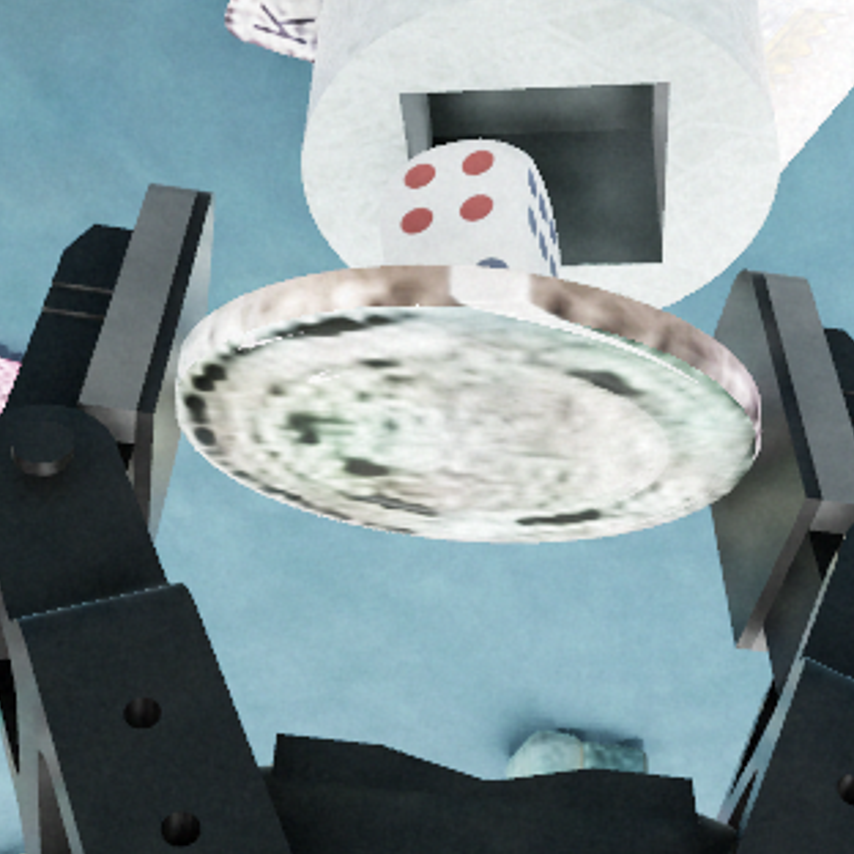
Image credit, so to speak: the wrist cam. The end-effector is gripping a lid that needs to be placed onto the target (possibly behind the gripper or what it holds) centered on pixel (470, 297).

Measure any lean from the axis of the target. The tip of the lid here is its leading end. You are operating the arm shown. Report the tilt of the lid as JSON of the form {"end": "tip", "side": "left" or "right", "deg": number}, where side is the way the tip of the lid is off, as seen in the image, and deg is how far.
{"end": "tip", "side": "right", "deg": 2}
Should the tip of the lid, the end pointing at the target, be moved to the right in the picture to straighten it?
No
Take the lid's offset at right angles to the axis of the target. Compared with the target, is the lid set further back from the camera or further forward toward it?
Further forward
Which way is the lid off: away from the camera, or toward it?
toward
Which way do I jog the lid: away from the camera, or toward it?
away
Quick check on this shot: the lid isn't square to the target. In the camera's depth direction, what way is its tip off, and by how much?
Toward the camera, 11°
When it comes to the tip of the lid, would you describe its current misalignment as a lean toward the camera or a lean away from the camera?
Toward
